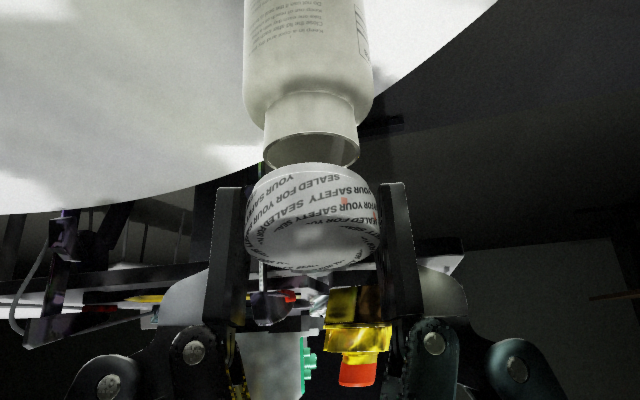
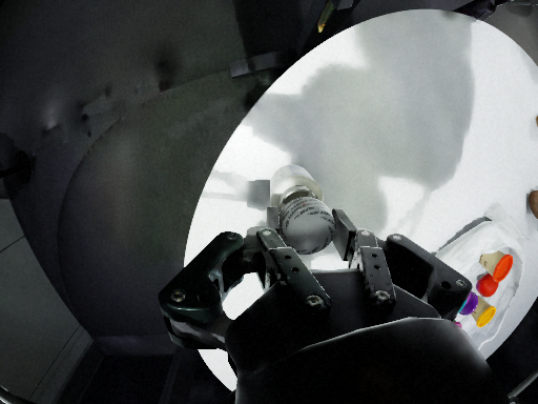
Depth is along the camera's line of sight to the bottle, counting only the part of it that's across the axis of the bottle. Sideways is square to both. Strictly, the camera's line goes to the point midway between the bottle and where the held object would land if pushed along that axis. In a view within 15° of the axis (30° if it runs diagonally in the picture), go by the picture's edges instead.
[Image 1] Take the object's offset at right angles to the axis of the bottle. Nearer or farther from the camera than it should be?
nearer

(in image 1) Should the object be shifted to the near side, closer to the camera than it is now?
No

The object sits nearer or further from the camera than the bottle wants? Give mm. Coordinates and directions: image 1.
Nearer, 1.9 mm.

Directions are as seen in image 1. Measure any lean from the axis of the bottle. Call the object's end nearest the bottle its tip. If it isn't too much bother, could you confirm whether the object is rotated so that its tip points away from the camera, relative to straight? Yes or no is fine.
Yes

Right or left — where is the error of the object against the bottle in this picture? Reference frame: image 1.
Left

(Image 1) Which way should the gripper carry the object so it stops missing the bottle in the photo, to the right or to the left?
It should carry it to the right.
